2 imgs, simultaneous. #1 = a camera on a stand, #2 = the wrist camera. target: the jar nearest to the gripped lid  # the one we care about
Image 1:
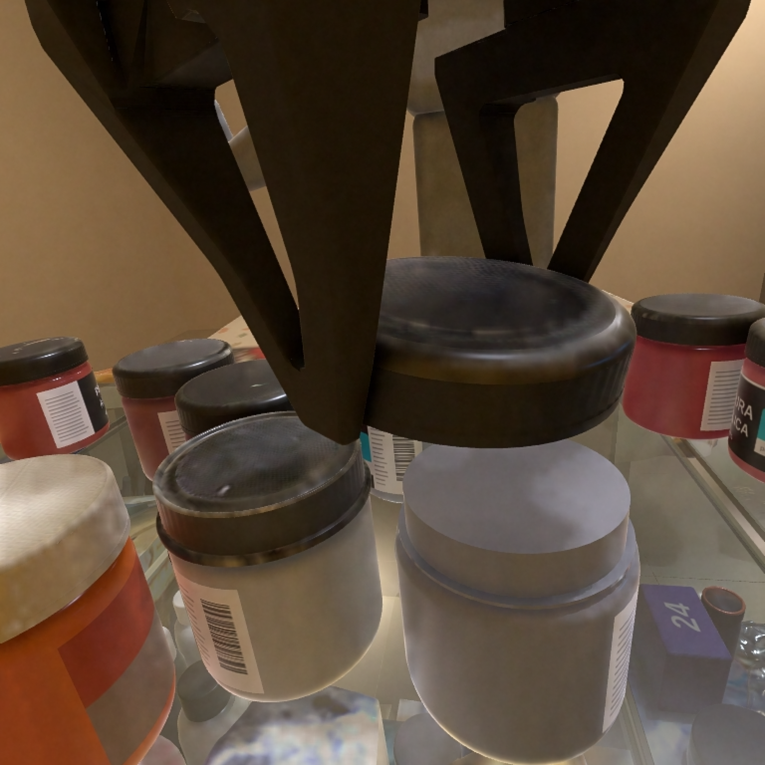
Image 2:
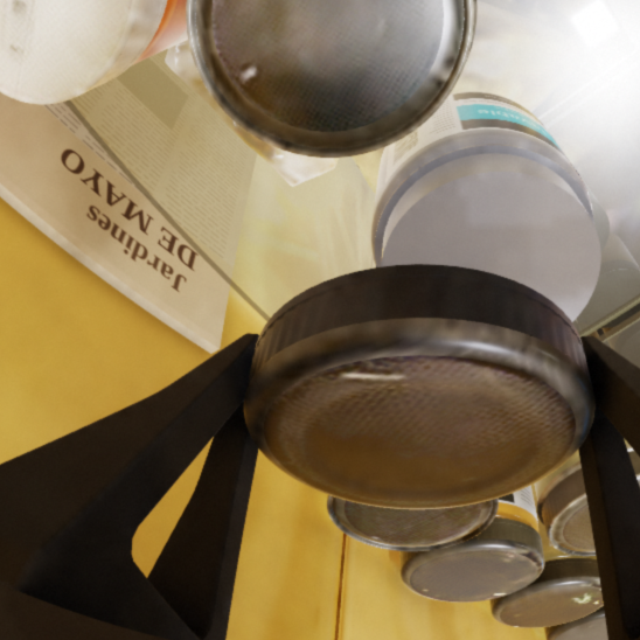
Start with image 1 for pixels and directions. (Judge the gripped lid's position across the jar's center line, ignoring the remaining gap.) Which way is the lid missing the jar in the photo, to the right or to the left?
It's missing it to the left.
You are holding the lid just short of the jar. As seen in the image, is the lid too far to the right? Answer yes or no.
No
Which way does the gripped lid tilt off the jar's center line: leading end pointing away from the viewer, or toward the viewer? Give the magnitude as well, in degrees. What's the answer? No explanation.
away, 6.4 deg
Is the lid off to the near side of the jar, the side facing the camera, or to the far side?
near
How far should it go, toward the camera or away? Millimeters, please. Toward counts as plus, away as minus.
-16.6 mm
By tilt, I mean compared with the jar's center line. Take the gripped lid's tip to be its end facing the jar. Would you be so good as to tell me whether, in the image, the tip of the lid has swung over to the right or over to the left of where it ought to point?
It has swung 7.9° over to the left.
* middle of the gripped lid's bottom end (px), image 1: (456, 357)
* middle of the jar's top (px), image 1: (509, 478)
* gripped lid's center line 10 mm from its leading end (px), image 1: (461, 315)
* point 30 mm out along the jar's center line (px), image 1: (509, 380)
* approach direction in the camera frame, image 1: [0.09, 0.93, 0.36]
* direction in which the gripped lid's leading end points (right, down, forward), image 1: [-0.02, 0.88, 0.48]
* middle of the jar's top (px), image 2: (493, 275)
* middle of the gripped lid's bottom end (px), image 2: (419, 385)
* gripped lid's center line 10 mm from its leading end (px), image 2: (419, 426)
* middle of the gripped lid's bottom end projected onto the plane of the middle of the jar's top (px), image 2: (416, 276)
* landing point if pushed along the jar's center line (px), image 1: (463, 512)
